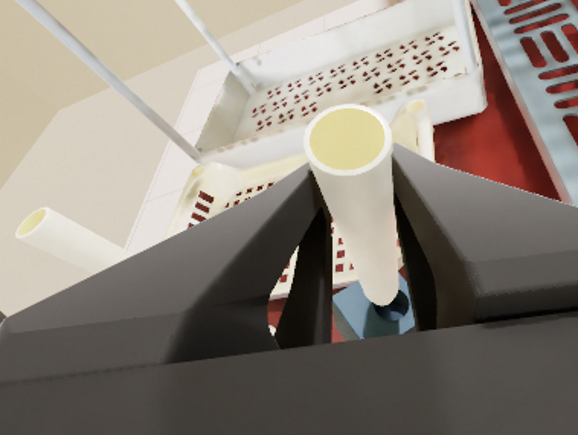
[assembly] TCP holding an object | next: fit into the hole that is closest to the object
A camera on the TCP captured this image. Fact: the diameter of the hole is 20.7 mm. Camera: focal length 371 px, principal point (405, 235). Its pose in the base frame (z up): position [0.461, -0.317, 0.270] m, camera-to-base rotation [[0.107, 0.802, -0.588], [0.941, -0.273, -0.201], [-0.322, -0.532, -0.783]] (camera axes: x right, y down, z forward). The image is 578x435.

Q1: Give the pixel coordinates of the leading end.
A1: (382, 293)
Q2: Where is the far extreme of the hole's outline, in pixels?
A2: (392, 287)
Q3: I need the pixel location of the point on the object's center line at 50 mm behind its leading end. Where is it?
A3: (376, 266)
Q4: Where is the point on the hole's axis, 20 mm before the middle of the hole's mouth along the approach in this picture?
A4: (393, 286)
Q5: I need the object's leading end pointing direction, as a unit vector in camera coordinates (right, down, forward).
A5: [0.00, 0.39, 0.92]
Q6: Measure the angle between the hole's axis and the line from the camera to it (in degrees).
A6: 27 deg
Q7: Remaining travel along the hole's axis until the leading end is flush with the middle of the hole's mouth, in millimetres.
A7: 4 mm
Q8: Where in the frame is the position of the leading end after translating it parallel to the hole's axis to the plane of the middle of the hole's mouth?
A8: (382, 296)
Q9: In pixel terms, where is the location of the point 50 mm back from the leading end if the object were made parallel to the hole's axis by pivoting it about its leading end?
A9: (385, 242)
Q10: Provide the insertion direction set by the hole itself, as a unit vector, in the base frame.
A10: [0.01, -0.40, -0.92]
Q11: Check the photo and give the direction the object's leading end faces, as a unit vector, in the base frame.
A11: [-0.23, -0.29, -0.93]
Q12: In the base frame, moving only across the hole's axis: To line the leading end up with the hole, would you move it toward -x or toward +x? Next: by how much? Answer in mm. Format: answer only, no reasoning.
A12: +x, 5 mm
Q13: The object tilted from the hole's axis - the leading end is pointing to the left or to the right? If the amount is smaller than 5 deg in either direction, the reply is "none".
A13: none
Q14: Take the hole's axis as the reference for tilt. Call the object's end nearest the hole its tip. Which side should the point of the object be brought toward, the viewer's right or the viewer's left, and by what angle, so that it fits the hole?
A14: The viewer's left, 4°
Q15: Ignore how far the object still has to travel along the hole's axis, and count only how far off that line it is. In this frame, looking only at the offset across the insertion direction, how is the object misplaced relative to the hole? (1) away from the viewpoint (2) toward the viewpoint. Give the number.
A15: 1
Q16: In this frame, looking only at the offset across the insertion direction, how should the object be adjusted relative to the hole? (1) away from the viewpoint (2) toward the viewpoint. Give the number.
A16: 2
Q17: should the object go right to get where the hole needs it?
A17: yes
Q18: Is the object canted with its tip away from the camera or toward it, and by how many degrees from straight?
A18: Tip away from the camera, 15°
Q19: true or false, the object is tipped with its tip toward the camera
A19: false
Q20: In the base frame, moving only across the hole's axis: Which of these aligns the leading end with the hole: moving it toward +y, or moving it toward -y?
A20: +y
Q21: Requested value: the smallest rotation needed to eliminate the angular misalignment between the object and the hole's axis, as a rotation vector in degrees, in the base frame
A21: [-6, -13, 5]
